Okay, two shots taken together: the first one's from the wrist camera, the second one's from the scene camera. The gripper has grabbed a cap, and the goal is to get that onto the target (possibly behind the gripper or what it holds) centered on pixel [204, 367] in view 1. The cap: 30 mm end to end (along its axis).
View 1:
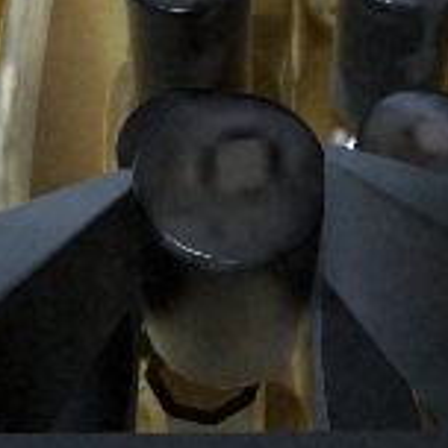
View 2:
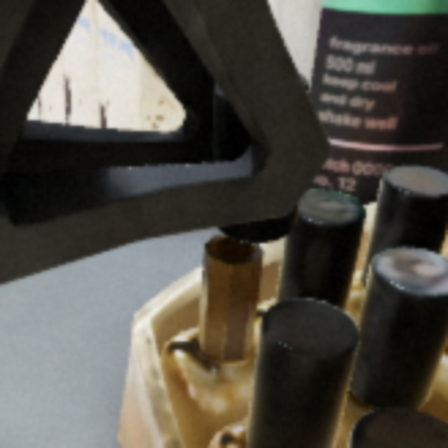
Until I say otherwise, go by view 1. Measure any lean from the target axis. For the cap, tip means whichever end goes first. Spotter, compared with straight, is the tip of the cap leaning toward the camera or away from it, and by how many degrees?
Away from the camera, 5°
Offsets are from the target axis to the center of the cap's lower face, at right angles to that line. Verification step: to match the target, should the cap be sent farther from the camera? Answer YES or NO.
NO
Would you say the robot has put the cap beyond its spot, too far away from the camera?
Yes
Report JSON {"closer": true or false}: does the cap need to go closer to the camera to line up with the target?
{"closer": true}
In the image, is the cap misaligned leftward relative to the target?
No
